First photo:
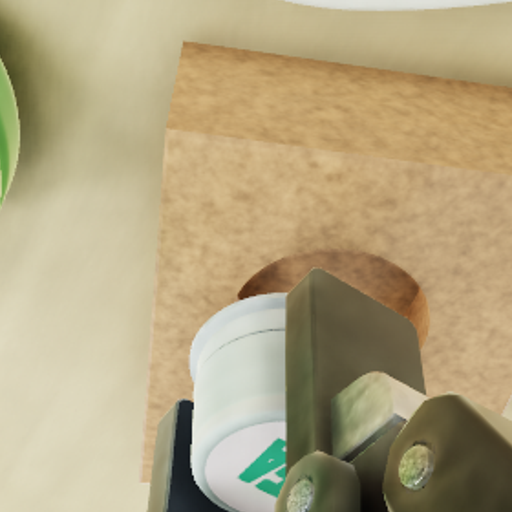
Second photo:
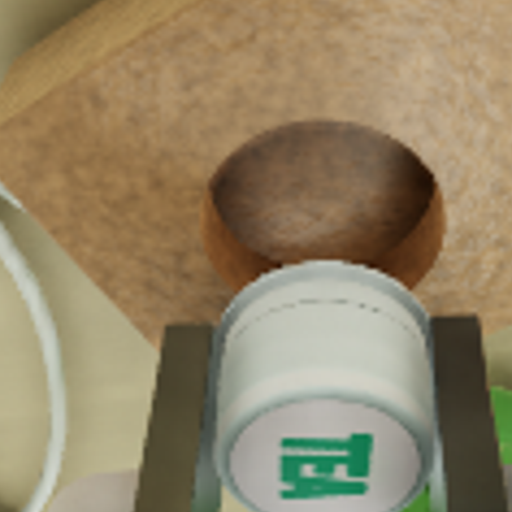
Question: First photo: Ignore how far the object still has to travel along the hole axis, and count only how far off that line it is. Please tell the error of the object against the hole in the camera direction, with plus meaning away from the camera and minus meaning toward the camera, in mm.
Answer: -7.0 mm

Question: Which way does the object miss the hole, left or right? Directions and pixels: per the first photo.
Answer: left
